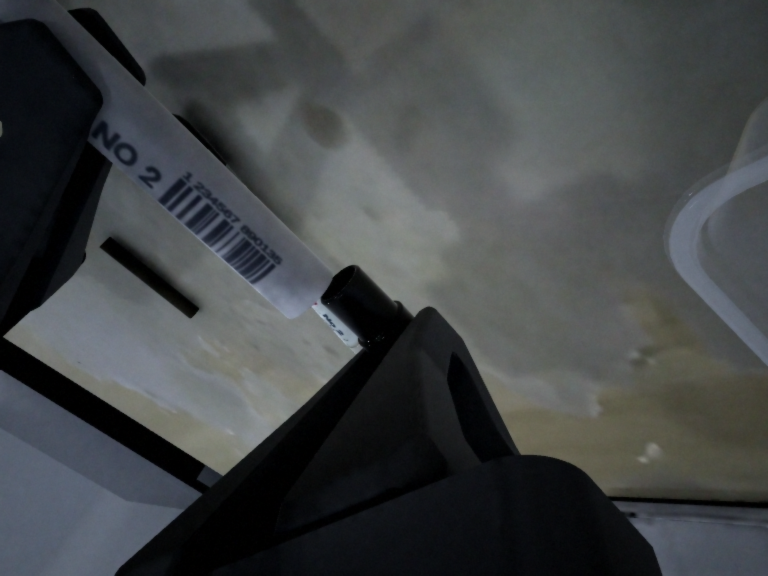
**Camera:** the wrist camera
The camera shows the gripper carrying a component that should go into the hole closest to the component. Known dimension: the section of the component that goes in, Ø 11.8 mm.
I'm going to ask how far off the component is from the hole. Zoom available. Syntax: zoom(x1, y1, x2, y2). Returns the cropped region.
zoom(260, 210, 430, 380)
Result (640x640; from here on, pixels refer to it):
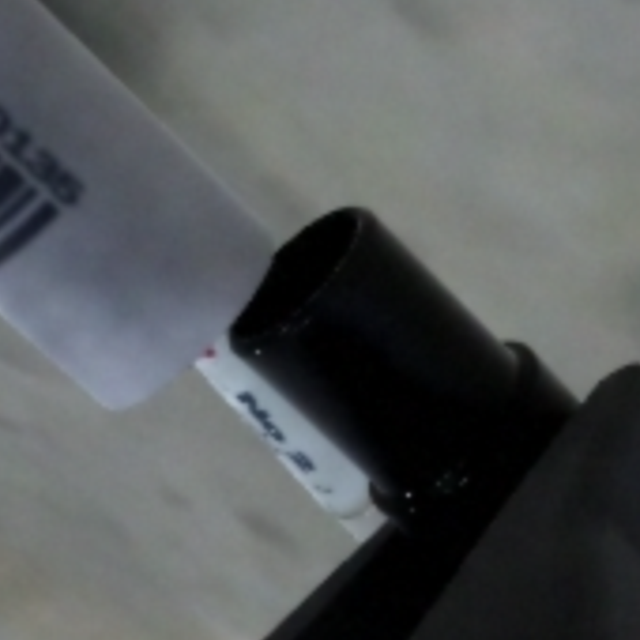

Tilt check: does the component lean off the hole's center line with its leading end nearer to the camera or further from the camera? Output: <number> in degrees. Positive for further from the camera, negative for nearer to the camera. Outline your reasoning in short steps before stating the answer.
Leading end at (294, 273)
10 mm back along its center line: (405, 381)
If it were straight, that would be at (405, 381)
The difference has a component of 0.6 px further from the camera
At about 6.37 px/mm, that's 0.6 / 6.37 = 0.1 mm
Its rear end leans asin(0.1 / 10) = 1° that way, so its leading end points nearer to the camera
So: -1

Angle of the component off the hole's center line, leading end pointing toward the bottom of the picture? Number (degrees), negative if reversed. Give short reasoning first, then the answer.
Leading end at (294, 273)
10 mm back along its center line: (405, 381)
If it were straight, that would be at (405, 381)
The difference has a component of 0.5 px toward the top of the picture
At about 16.32 px/mm, that's 0.5 / 16.32 = 0.0 mm
Its rear end leans asin(0.0 / 10) = 0° that way
So: 0

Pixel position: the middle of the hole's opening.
(188, 317)

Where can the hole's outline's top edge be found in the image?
(261, 242)

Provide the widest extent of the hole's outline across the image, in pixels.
208

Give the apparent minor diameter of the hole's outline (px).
61

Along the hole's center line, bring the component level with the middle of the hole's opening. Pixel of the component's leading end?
(261, 241)
